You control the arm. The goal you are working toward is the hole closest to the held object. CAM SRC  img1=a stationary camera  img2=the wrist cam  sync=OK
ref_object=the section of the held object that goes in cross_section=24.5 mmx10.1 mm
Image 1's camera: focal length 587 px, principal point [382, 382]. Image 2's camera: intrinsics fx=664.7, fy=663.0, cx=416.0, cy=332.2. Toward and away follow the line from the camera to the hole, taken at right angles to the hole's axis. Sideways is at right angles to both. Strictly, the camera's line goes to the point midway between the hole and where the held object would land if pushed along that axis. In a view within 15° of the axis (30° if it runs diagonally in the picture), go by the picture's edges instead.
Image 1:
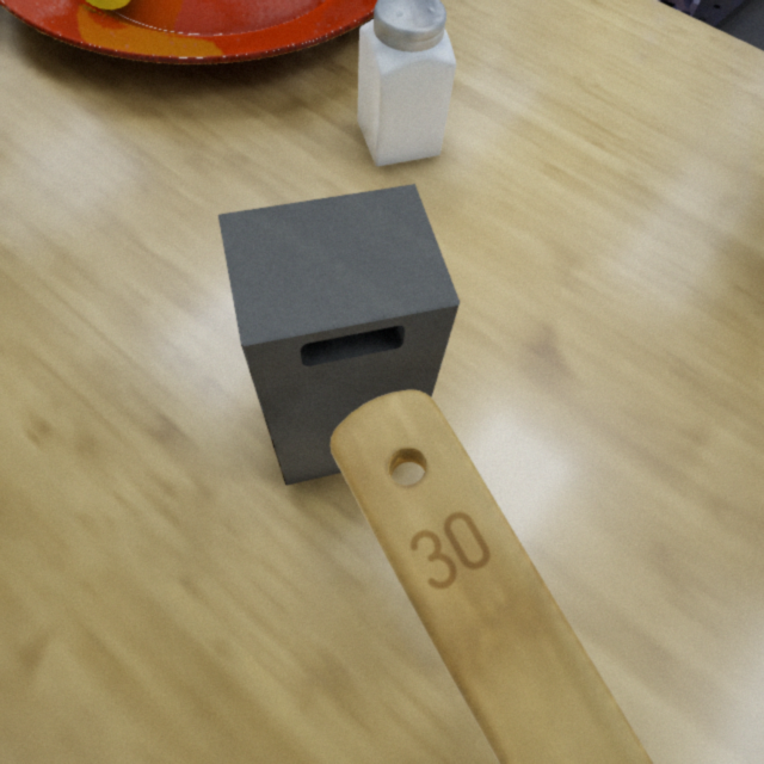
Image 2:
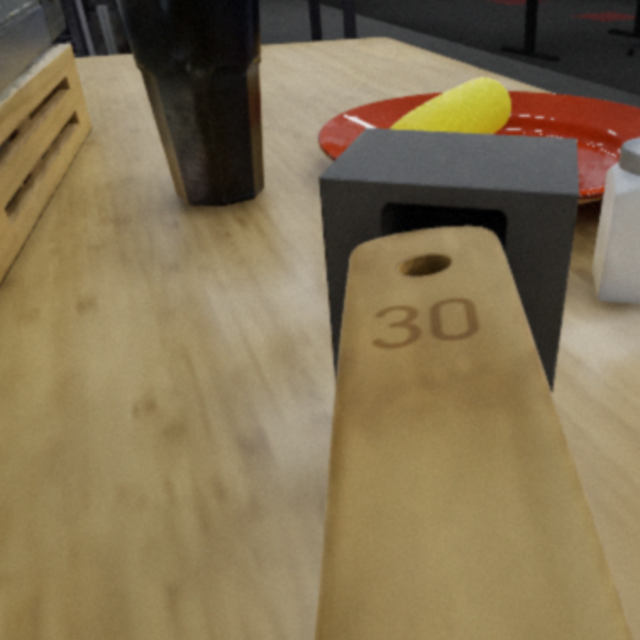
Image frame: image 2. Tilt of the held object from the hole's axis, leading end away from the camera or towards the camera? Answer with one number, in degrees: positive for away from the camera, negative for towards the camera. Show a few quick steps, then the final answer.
Leading end at [424, 250]
50 mm back along its center line: [444, 432]
If it were straight, that would be at [342, 436]
The difference has a component of 34.7 px towards the camera
At about 6.85 px/mm, that's 34.7 / 6.85 = 5.1 mm
Its rear end leans asin(5.1 / 50) = 6° that way, so its leading end points away from the camera
Answer: 6
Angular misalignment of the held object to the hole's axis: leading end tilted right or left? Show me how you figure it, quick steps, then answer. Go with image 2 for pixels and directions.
Leading end at [424, 250]
50 mm back along its center line: [444, 432]
If it were straight, that would be at [342, 436]
The difference has a component of 91.2 px right
At about 9.13 px/mm, that's 91.2 / 9.13 = 10.0 mm
Its rear end leans asin(10.0 / 50) = 12° that way, so its leading end points left
Answer: left
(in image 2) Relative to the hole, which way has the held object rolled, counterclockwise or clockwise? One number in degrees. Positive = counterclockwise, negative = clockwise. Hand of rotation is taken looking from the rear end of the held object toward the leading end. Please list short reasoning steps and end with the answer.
Across its leading end, its midline runs from [379, 256] to [469, 244]
Matched to the hole, that would run from [378, 251] to [469, 250]
So it's rolled about 8° counterclockwise
Answer: 8
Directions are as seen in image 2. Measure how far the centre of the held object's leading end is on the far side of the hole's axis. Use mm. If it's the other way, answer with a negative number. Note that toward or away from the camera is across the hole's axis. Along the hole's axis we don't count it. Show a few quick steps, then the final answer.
Image 2: leading end at [424, 250], hole at [442, 231]
Image 1: leading end at [370, 406], hole at [353, 346]
Let g be the gap along the axis, d the offset away from image 2's camera, and s the offset to the right in image 2
s ≈ -1.8 mm
In image 2 it looks 4.2 mm out along the axis: 0.41 g + 0.91 d + 0.01 s = 4.2
In image 1 it looks 13.7 mm out along the axis: 0.87 g + 0.43 d + 0.23 s = 13.7
Solving: g = 17.9 mm, d = -3.4 mm
Answer: -3.4
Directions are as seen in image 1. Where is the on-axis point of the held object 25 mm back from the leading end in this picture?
[426, 506]
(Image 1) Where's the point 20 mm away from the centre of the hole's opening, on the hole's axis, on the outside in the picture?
[373, 421]
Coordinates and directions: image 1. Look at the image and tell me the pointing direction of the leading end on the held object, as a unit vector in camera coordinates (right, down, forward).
[-0.46, -0.79, 0.40]
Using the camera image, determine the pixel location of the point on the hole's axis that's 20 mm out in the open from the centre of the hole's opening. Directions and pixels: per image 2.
[424, 276]
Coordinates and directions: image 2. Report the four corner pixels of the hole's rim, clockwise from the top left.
[379, 201], [508, 210], [504, 261], [381, 251]
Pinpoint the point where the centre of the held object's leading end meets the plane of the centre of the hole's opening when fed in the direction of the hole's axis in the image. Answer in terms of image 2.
[440, 212]
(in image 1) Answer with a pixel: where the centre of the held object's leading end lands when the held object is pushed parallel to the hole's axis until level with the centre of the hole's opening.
[351, 337]
